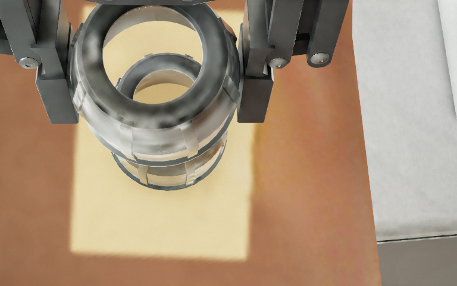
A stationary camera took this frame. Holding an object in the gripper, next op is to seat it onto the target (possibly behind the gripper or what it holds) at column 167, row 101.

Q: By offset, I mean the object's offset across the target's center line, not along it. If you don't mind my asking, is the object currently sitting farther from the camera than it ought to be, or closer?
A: closer

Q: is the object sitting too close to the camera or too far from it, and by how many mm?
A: too close to the camera, 2.3 mm

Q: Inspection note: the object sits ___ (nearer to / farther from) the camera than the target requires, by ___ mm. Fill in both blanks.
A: Nearer to, 2.3 mm

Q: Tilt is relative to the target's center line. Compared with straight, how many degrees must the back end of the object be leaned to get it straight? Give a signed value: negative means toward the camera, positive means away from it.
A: +7°

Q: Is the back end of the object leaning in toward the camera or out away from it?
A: toward

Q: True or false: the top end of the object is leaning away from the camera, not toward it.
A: False

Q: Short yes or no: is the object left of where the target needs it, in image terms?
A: Yes

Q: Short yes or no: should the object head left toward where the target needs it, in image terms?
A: No
